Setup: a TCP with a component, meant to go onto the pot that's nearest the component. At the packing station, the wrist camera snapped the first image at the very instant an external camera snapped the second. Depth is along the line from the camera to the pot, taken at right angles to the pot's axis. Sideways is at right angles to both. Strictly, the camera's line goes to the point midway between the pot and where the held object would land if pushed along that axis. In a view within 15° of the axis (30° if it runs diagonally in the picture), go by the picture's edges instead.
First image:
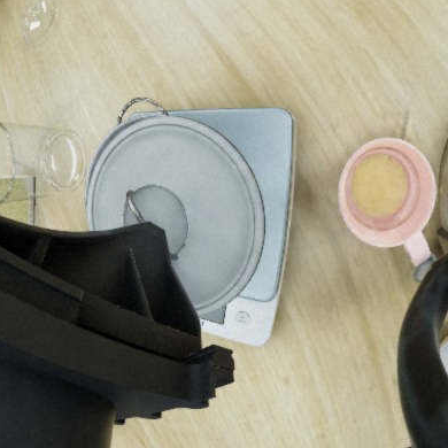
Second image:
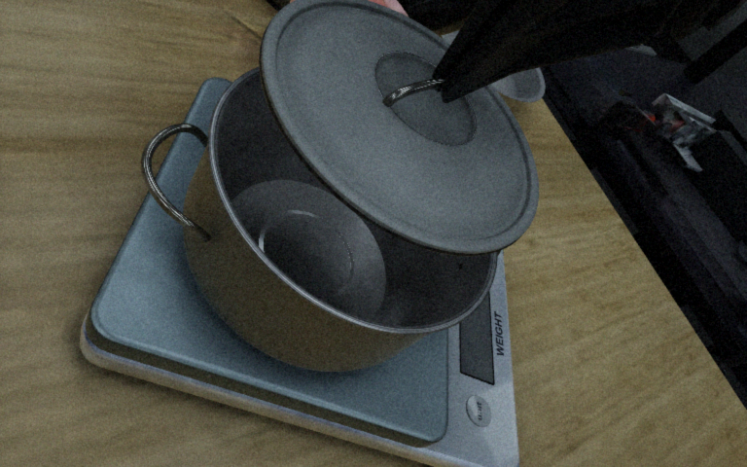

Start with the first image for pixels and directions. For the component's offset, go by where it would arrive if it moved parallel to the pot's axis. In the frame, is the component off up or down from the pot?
down
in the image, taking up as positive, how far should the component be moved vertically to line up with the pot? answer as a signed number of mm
+13 mm
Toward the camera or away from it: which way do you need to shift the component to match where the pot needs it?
Away
